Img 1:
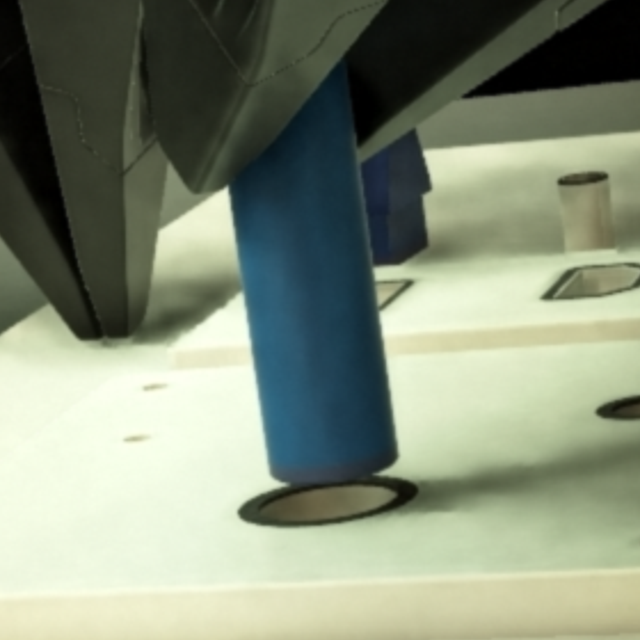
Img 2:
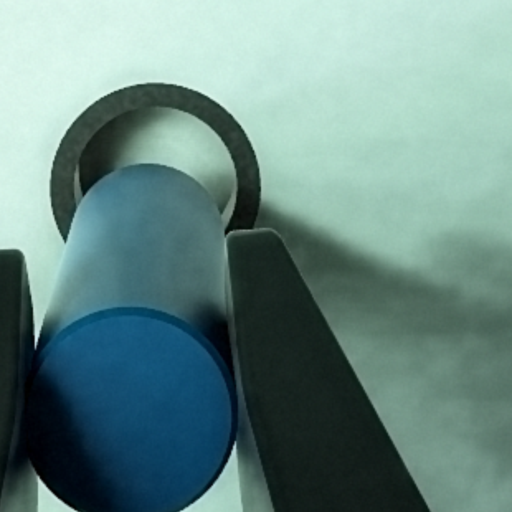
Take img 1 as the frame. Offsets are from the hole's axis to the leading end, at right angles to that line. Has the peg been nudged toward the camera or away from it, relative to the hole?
Toward it
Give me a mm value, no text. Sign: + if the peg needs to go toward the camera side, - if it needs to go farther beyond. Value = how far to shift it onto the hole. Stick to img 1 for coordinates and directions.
-3.9
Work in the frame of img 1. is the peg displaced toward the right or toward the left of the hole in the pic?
toward the right
